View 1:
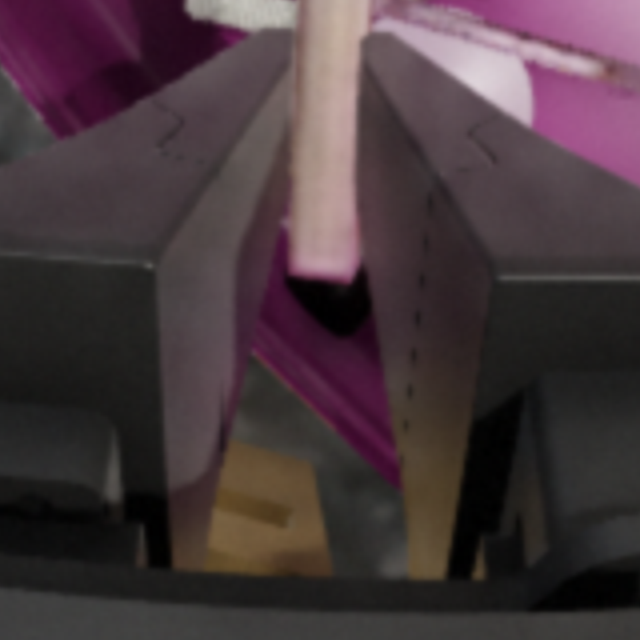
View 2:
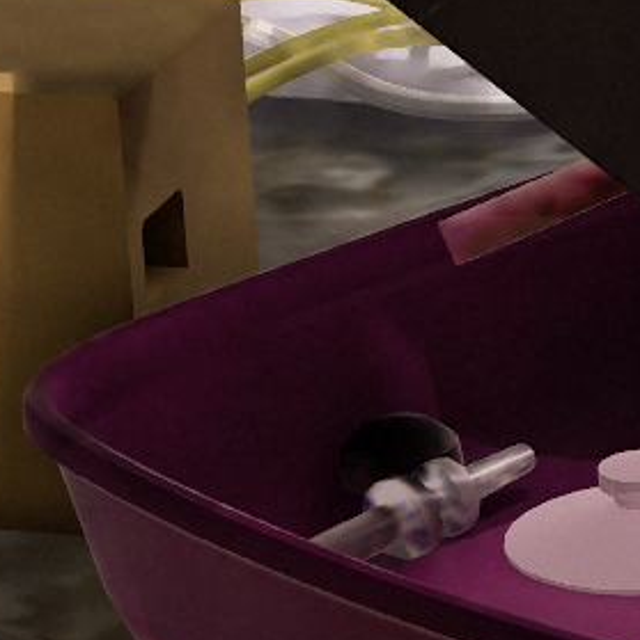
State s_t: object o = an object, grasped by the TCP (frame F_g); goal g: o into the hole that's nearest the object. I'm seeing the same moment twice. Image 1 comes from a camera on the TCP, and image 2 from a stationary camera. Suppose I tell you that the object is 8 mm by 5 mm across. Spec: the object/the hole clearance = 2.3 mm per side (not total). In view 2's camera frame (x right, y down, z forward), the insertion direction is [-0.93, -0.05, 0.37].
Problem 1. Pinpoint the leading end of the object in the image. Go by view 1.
(323, 270)
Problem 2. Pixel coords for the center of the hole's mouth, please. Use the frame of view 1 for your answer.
(246, 505)
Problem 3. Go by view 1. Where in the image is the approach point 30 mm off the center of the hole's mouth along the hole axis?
(319, 290)
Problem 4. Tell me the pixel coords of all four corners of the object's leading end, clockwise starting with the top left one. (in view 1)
(297, 255), (359, 265), (350, 285), (286, 274)
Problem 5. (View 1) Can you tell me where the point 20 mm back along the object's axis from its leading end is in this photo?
(330, 125)
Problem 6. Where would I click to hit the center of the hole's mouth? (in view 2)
(164, 245)
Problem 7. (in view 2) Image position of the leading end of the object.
(452, 242)
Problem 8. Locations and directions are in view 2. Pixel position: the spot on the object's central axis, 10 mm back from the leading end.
(537, 205)
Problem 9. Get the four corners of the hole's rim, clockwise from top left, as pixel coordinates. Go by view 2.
(141, 222), (182, 186), (188, 268), (147, 306)
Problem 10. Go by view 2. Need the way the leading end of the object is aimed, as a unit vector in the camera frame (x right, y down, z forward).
[-0.89, 0.40, 0.22]
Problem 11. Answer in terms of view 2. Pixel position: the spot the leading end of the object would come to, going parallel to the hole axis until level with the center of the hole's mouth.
(165, 226)
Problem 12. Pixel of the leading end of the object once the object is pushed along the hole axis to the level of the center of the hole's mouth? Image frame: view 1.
(242, 509)
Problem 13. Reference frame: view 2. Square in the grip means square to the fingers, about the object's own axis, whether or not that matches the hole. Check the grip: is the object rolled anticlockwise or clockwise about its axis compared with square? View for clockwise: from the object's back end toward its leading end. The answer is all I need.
Clockwise
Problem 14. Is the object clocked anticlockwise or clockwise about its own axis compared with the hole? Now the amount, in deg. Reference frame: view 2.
14° clockwise
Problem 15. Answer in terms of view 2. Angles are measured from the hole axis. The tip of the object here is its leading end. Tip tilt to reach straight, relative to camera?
8° away from the camera.
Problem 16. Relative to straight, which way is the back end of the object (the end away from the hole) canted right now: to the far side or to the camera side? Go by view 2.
Far side
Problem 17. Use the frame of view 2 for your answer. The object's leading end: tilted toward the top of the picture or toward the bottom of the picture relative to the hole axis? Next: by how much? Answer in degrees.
26° down
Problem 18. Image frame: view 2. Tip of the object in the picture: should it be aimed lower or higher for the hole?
higher
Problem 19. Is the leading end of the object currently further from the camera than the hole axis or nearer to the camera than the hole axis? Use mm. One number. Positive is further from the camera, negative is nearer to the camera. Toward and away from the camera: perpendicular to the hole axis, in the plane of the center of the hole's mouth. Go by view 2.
-0.2
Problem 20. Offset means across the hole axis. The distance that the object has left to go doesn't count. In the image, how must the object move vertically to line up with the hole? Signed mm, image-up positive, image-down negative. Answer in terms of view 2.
-2.1 mm
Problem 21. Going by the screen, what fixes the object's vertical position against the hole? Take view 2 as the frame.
Bring it lower
